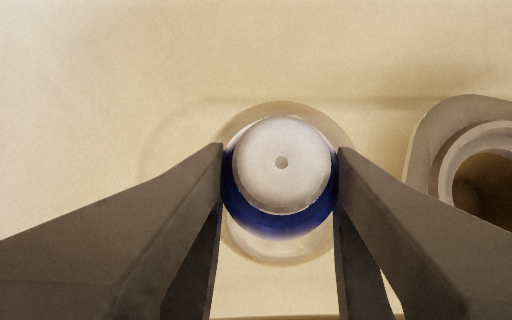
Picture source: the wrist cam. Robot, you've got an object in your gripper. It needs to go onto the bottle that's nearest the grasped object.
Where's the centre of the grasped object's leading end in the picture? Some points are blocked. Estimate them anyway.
[278, 185]
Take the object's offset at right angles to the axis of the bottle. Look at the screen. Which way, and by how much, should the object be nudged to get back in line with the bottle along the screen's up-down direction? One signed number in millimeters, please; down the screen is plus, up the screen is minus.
-10.2 mm
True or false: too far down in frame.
True
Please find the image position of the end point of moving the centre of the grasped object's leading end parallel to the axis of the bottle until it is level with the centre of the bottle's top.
[277, 191]
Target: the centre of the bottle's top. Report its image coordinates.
[283, 152]
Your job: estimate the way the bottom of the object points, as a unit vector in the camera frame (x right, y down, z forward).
[0.02, 0.18, 0.98]
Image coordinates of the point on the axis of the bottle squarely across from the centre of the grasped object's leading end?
[284, 142]
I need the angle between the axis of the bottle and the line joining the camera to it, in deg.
11°
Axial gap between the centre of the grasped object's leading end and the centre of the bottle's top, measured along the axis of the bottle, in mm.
Hard to tell from nearly end-on: probably 8 to 24 mm. A look from the side would help.
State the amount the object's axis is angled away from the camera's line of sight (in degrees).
8°
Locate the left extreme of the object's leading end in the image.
[222, 185]
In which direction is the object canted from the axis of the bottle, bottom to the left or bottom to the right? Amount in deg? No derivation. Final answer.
left, 1°
